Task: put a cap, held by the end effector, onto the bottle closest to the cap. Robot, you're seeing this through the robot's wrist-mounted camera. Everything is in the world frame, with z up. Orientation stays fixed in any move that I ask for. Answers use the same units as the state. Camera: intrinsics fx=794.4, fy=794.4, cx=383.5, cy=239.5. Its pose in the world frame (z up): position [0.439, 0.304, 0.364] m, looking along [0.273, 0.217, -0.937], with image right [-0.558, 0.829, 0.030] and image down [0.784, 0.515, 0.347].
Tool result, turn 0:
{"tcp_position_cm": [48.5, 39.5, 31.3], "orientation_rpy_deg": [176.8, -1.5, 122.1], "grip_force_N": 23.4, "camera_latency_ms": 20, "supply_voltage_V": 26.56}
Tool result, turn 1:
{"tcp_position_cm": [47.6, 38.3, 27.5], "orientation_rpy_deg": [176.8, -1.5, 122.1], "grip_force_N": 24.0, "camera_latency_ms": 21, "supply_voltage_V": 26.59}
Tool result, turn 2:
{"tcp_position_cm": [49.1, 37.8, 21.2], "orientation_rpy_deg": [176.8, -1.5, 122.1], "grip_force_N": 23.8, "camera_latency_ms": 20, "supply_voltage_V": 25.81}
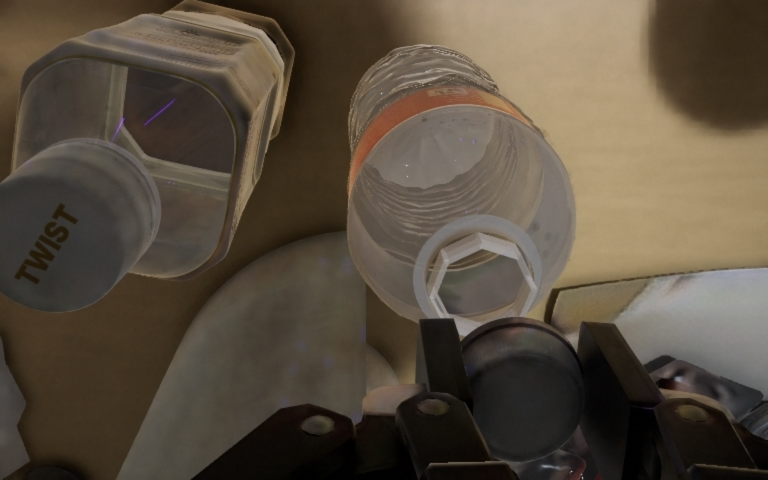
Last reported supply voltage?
25.81 V
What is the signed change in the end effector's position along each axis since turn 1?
[1.5, -0.5, -6.3]
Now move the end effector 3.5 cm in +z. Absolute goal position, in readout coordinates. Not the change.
[49.1, 37.8, 24.7]
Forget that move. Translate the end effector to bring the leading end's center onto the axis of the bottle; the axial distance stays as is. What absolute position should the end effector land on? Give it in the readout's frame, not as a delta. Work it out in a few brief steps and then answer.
Now at [49.1, 37.8, 21.2]
Move by [-0.8, -1.1, 0.0]
x: 49.1 - 0.8 = 48.3
y: 37.8 - 1.1 = 36.7
z: 21.2 + 0.0 = 21.2
So: [48.3, 36.7, 21.2]
